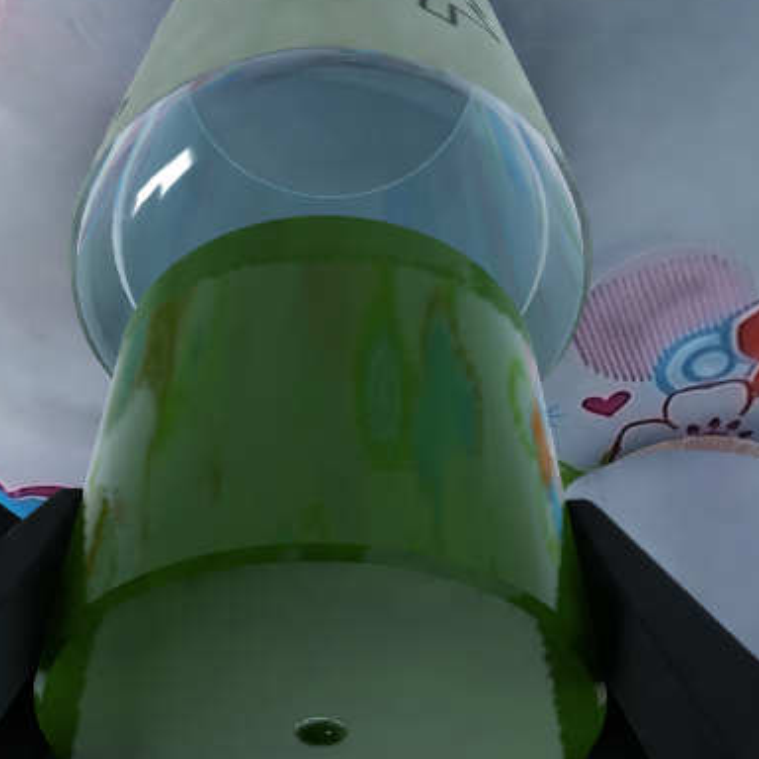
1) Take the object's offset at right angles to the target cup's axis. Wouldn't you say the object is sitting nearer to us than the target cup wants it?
No
